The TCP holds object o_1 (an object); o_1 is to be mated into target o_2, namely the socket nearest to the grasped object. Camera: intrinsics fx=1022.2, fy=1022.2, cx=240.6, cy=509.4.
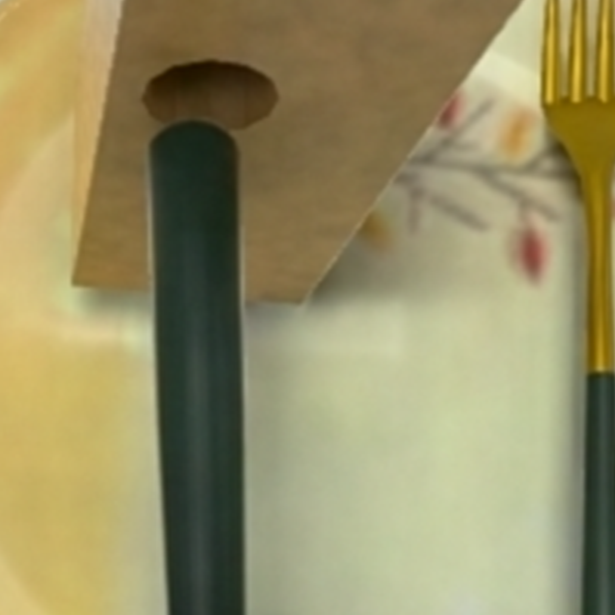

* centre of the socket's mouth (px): (210, 98)
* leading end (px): (192, 129)
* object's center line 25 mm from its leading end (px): (196, 288)
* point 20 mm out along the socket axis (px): (212, 231)
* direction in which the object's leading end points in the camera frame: [-0.04, -0.97, 0.24]
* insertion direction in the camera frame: [-0.02, -0.98, 0.21]
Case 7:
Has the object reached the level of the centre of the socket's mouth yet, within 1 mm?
yes
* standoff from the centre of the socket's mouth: 1 mm
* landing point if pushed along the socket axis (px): (192, 124)
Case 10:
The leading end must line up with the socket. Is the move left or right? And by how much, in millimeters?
3 mm right
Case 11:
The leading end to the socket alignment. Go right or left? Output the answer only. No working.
right
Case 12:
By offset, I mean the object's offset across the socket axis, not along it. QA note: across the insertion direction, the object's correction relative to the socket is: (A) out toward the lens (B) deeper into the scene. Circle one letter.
A
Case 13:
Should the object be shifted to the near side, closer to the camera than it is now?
Yes
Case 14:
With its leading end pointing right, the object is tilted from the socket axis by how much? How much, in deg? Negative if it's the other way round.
-1.0
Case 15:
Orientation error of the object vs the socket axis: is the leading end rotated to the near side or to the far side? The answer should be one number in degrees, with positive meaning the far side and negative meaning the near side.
1.8
